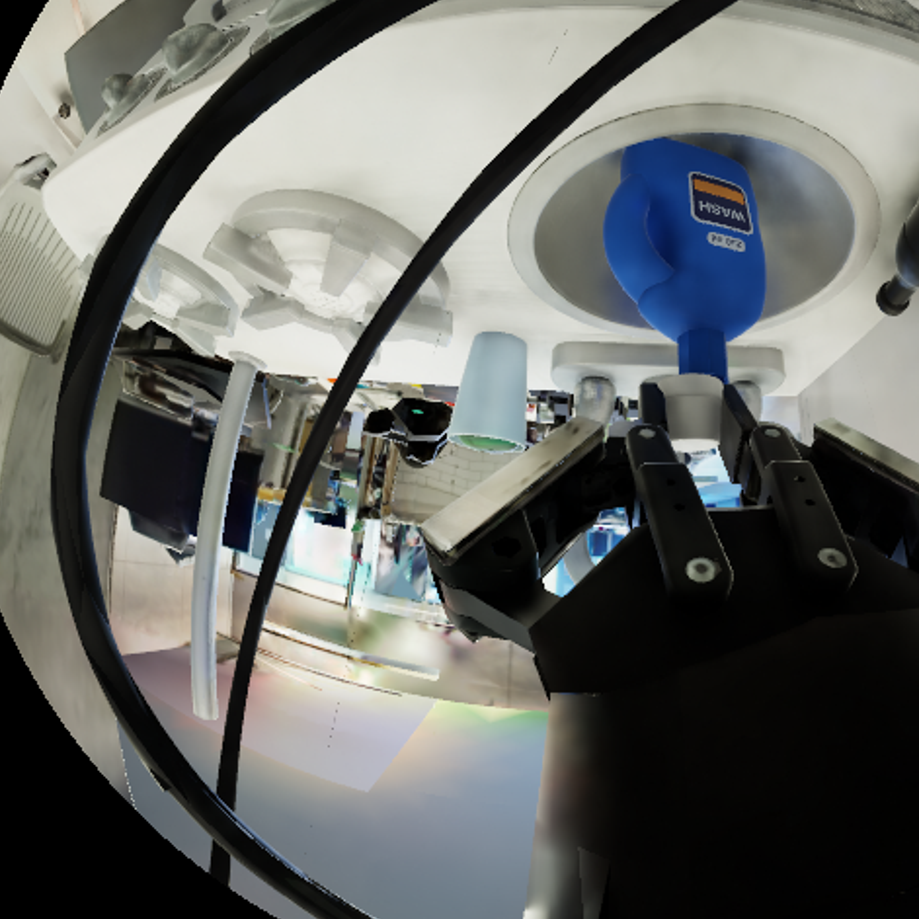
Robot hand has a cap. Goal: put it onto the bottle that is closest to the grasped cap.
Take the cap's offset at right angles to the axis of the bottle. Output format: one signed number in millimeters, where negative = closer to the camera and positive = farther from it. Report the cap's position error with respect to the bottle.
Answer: -5.7
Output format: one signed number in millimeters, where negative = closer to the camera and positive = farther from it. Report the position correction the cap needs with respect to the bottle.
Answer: 5.7
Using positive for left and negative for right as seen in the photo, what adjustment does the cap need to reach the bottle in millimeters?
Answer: -5.8 mm
